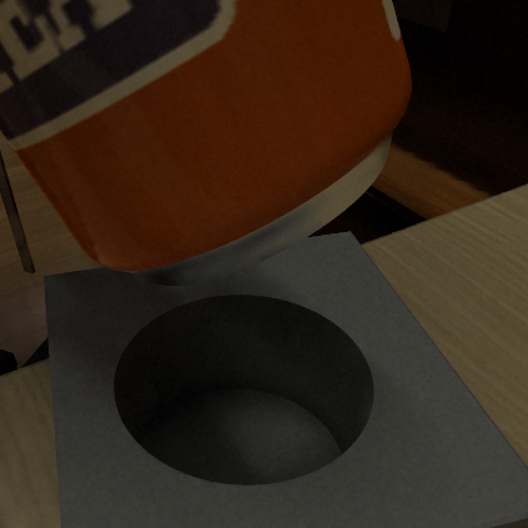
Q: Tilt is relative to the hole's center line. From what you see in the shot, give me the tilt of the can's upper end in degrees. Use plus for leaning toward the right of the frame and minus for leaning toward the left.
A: -28°

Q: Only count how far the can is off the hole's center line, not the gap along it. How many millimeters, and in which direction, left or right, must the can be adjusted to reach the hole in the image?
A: 0.9 mm, left

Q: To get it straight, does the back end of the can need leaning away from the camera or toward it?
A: Toward the camera

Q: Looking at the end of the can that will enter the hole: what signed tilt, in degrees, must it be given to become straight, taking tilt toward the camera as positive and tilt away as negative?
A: -8°
